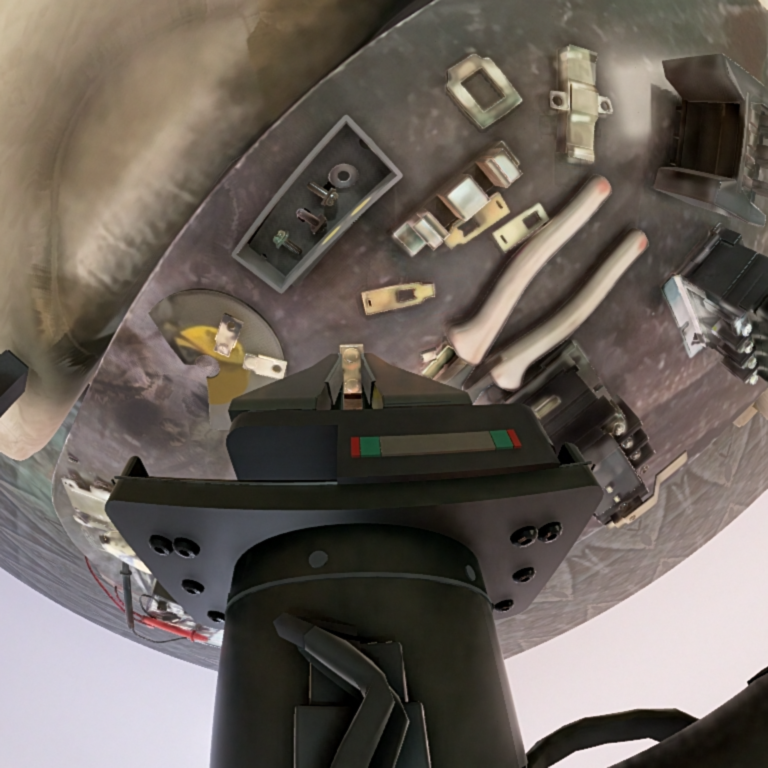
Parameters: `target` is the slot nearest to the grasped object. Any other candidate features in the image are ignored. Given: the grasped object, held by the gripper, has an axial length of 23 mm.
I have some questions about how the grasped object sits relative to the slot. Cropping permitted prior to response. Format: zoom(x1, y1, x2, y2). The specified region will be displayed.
zoom(310, 330, 410, 430)
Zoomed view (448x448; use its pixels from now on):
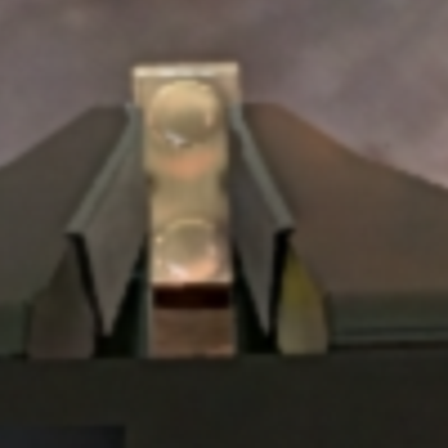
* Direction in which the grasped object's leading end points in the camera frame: [-0.02, 0.84, 0.55]
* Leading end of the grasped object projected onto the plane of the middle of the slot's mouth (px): (191, 330)
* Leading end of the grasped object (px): (191, 282)
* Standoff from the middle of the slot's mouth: 5.8 mm
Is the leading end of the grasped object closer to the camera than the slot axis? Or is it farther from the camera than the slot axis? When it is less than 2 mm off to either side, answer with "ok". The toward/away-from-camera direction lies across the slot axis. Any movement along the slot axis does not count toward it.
Closer
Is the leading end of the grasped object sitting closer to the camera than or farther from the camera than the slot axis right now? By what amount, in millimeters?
5.3 mm closer
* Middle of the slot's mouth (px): (192, 299)
